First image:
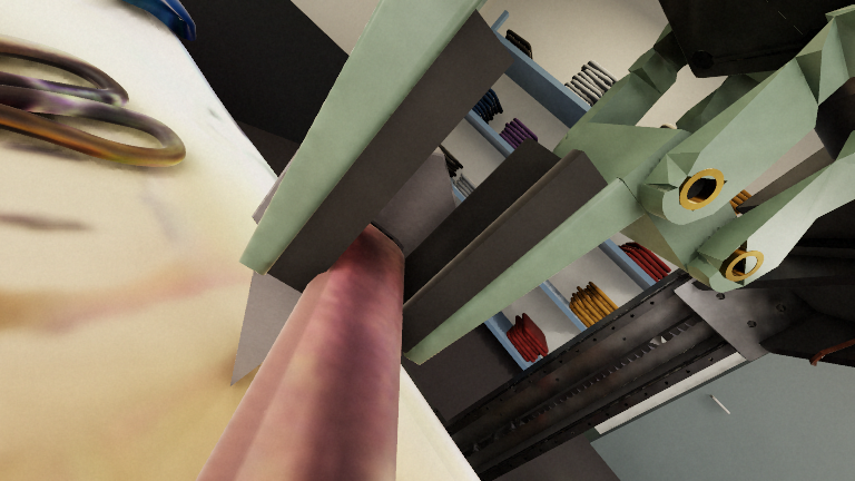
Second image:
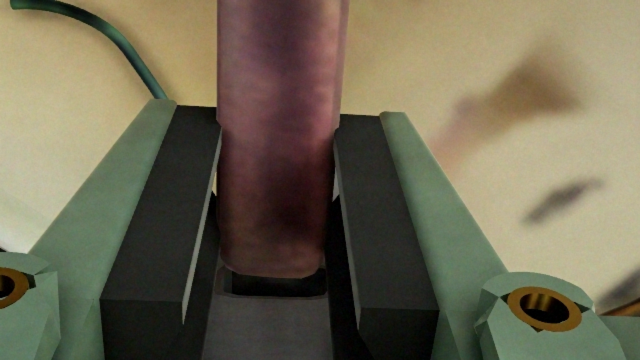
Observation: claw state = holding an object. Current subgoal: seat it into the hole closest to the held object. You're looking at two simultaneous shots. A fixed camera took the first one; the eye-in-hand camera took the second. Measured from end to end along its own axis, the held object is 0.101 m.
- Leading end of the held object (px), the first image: (372, 238)
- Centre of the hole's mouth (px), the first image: (367, 237)
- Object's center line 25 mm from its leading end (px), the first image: (357, 296)
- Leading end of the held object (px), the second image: (275, 270)
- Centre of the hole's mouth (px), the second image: (276, 280)
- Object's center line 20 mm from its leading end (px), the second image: (279, 163)
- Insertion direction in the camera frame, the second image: [-0.06, 0.90, 0.44]
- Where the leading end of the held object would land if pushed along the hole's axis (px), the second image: (274, 288)
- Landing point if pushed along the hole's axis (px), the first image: (374, 232)
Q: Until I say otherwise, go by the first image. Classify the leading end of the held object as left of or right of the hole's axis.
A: Right
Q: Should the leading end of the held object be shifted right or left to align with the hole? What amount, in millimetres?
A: 1.4 mm left
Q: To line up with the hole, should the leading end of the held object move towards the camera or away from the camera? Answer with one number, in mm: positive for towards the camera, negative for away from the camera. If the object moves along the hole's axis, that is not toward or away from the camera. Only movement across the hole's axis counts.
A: -2.2
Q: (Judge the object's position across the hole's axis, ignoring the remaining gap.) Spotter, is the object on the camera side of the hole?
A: Yes
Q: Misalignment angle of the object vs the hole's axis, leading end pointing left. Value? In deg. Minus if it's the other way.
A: 0
